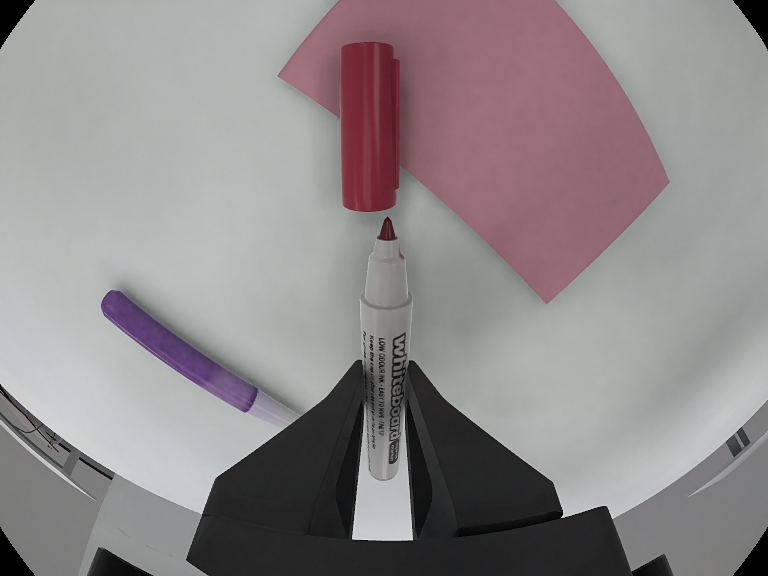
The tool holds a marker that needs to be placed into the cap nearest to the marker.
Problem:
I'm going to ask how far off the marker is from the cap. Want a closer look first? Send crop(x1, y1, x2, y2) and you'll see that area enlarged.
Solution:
crop(330, 180, 470, 320)
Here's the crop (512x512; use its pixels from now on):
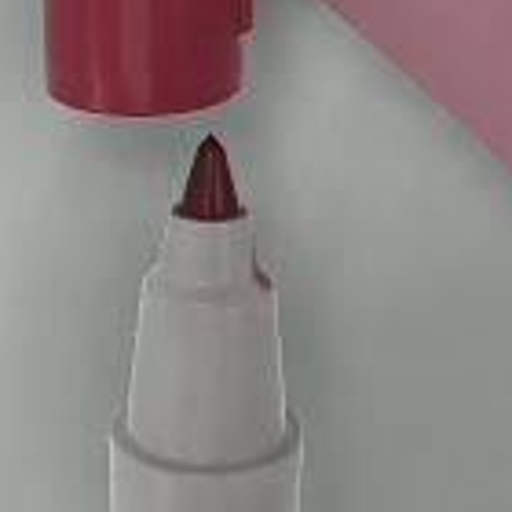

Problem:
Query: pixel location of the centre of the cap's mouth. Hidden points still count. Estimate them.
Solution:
(144, 84)

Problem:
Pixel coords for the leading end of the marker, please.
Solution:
(211, 132)

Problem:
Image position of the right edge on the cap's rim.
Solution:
(233, 83)

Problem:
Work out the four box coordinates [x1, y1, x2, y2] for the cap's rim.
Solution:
[57, 59, 232, 113]

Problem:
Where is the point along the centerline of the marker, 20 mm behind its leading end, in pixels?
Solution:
(206, 371)

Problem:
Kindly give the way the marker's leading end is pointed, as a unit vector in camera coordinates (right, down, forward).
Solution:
[0.01, -0.89, -0.46]

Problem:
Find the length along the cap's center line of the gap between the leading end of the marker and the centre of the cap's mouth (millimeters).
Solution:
2.5

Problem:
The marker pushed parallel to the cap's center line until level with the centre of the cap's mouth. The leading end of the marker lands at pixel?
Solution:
(211, 101)

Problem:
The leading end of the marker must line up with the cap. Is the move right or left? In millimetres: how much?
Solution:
5.0 mm left

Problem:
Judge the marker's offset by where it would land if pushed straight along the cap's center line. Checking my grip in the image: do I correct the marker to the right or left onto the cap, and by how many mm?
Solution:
Left, 5.0 mm

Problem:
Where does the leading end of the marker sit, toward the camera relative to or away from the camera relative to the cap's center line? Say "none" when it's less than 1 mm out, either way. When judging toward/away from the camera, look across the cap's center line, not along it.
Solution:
Toward

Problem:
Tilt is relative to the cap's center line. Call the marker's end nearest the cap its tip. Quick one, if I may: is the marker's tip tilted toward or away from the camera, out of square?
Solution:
Away

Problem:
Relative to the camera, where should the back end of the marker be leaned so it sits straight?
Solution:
Away from the camera

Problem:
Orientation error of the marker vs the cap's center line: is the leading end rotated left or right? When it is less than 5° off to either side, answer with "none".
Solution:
none

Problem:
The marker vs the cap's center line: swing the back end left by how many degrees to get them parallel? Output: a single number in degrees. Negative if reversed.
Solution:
-1
